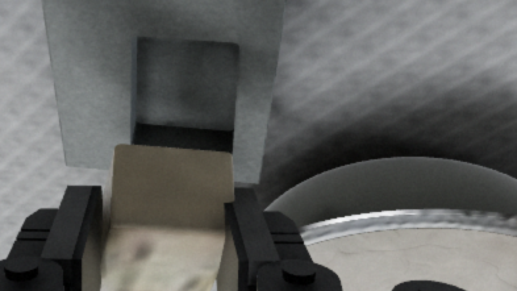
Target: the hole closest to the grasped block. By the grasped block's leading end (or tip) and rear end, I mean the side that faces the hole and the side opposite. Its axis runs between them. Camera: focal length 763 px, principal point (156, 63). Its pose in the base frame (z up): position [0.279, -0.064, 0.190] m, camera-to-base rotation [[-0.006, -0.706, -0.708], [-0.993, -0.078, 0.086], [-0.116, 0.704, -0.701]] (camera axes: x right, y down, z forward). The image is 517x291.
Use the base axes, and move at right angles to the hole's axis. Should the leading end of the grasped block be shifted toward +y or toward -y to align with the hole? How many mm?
2 mm -y
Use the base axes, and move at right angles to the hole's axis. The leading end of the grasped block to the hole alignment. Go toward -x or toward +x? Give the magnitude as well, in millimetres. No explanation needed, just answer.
0 mm
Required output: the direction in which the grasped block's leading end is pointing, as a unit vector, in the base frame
[0.14, 0.09, -0.99]
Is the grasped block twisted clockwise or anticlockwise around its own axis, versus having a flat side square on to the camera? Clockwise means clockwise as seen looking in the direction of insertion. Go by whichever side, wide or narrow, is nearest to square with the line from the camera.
clockwise
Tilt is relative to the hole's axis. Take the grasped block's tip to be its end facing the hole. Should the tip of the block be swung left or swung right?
It should be swung right.
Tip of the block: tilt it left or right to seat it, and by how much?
Right by 6°
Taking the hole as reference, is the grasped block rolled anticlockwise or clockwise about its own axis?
clockwise
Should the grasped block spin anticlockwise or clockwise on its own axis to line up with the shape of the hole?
anticlockwise
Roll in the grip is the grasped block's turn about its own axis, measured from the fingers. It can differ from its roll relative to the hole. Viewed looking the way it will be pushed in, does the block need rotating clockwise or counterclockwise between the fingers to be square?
counterclockwise
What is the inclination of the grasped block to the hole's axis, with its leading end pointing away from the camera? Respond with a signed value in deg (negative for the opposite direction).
-7
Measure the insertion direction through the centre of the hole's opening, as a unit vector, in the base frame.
[0.00, 0.00, -1.00]
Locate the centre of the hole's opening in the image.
(182, 103)
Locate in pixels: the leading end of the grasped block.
(159, 195)
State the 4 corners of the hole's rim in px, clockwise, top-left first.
(125, 34), (243, 43), (231, 163), (130, 154)
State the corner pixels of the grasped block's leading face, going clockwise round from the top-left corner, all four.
(108, 140), (238, 151), (200, 239), (94, 231)
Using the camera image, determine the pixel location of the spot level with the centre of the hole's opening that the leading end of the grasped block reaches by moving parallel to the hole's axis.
(172, 102)
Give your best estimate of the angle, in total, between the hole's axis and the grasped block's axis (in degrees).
9
